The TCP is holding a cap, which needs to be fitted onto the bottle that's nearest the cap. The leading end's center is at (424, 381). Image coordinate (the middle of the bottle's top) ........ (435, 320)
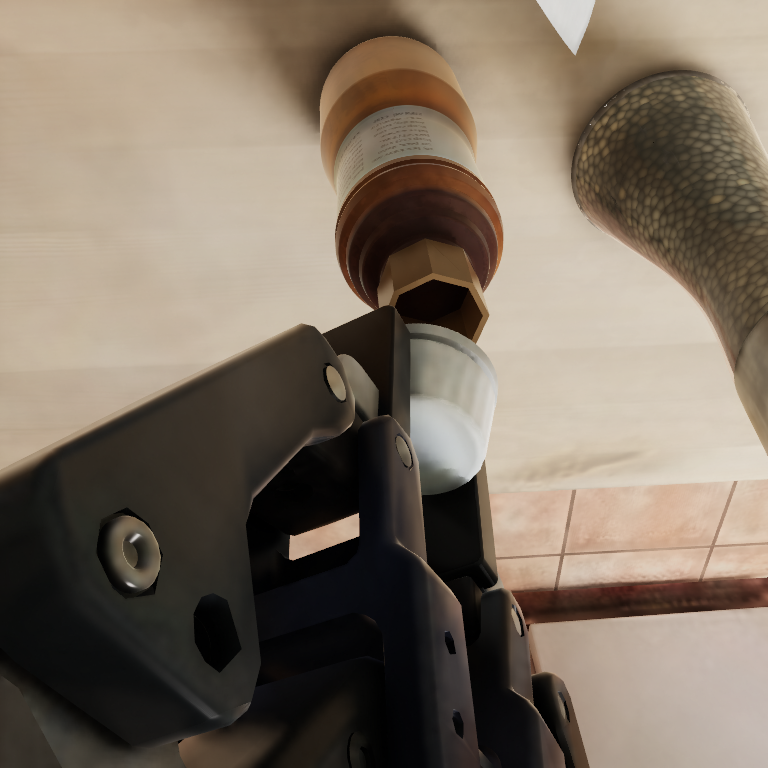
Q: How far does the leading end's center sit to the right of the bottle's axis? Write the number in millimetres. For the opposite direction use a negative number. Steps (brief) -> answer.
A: Leading end at (424, 381), bottle at (435, 320)
Gap along the axis ≈ 22.4 mm
Pushed straight on, it lands at (414, 321)
Its miss has a component of 20.7 px to the left
Scale that way ≈ 4.41 px/mm
Offset = 20.7 / 4.41 = 4.7 mm
So: -4.7

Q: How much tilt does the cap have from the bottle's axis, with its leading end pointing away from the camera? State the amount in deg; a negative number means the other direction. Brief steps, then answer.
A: Leading end at (424, 381)
10 mm back along its center line: (417, 414)
If it were straight, that would be at (429, 412)
The difference has a component of 0.7 px further from the camera
At about 3.92 px/mm, that's 0.7 / 3.92 = 0.2 mm
Its tail end leans asin(0.2 / 10) = 1° that way, so its leading end points nearer to the camera
So: -1

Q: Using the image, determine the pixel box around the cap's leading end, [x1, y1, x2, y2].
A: [352, 322, 498, 434]

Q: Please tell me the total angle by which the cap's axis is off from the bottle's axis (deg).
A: 14°
